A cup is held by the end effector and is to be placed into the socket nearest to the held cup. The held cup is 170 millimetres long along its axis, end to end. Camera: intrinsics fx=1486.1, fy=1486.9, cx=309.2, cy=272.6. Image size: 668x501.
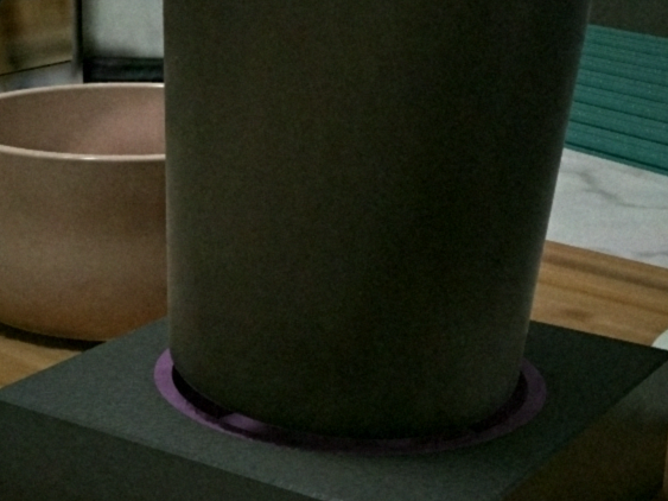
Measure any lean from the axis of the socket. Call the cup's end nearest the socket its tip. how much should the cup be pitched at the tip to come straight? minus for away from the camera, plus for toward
+3°
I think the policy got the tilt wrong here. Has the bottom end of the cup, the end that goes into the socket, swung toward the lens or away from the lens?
away
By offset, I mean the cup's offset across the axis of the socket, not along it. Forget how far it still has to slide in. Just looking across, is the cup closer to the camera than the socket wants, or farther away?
closer
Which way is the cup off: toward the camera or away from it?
Toward the camera, 4.8 mm.
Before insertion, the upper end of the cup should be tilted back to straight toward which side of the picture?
Left
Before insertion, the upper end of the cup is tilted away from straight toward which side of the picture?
Right
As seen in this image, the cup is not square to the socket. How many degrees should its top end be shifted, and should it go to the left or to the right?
3 degrees, to the left
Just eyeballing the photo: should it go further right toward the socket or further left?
It should go further right.
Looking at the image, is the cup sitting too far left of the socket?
Yes
